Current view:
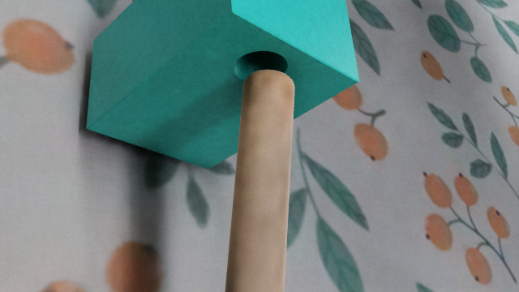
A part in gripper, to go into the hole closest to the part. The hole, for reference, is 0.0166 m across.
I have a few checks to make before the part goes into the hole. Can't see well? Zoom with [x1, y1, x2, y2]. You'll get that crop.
[180, 0, 420, 240]
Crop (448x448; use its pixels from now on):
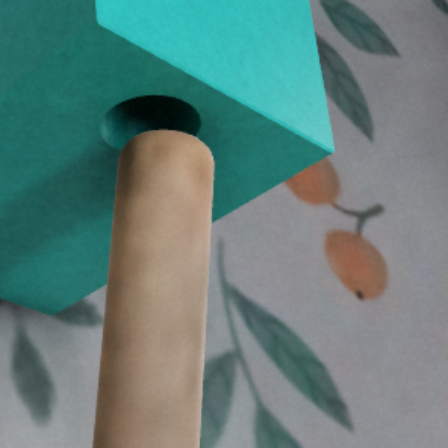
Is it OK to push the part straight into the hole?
Not yet. Tilt the part's rear end 8° right and 6° towards the camera, pivoting on its leading end. Shift the part 2.7 mm left and 2.5 mm towards the camera. Then slide it straight in.
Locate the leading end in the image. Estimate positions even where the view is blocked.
(167, 140)
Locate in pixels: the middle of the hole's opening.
(150, 126)
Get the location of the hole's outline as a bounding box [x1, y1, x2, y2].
[100, 95, 200, 155]
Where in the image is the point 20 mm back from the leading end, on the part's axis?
(160, 250)
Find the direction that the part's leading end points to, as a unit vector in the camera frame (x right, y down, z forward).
[0.07, -0.92, 0.38]
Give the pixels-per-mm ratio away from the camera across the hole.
3.6
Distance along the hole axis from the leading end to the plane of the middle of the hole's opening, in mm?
1.3 mm
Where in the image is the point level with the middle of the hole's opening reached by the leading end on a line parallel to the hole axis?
(167, 133)
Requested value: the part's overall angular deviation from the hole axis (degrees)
10
